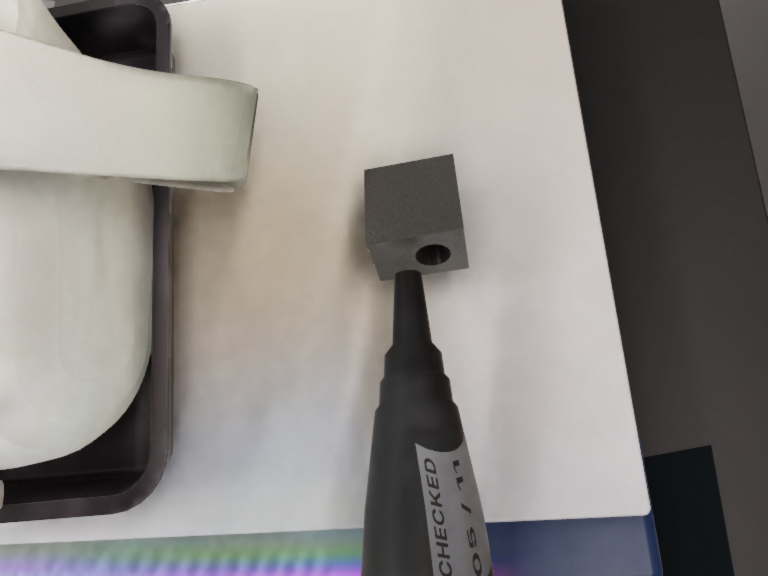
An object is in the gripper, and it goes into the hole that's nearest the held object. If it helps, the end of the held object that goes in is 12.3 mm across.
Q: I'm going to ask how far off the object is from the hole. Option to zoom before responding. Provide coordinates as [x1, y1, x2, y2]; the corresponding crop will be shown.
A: [310, 210, 460, 360]
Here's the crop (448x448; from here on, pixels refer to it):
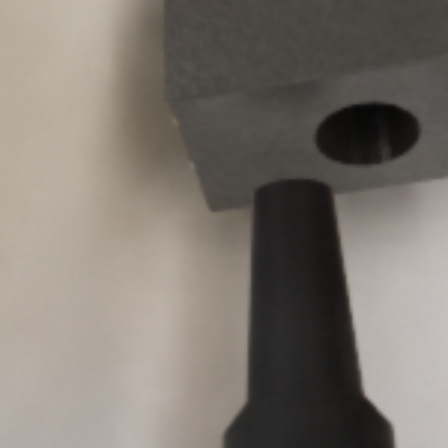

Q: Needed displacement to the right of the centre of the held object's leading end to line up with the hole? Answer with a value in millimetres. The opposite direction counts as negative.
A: 10

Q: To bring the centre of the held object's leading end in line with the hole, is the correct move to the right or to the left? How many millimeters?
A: 10 mm right
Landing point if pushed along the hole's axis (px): (288,126)

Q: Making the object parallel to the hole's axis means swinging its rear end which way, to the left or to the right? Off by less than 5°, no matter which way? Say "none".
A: none
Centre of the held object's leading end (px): (292,193)

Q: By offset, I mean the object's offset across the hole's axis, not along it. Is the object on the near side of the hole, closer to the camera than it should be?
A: Yes
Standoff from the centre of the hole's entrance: 10 mm

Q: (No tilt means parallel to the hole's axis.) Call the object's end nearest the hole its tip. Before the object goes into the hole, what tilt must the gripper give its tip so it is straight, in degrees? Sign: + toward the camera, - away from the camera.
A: -13.7°

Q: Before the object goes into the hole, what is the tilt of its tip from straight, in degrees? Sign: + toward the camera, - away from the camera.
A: +13.7°
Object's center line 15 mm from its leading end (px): (299,310)
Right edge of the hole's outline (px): (420,130)
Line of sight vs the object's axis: 69.4°
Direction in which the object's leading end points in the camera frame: [-0.04, -0.94, 0.33]
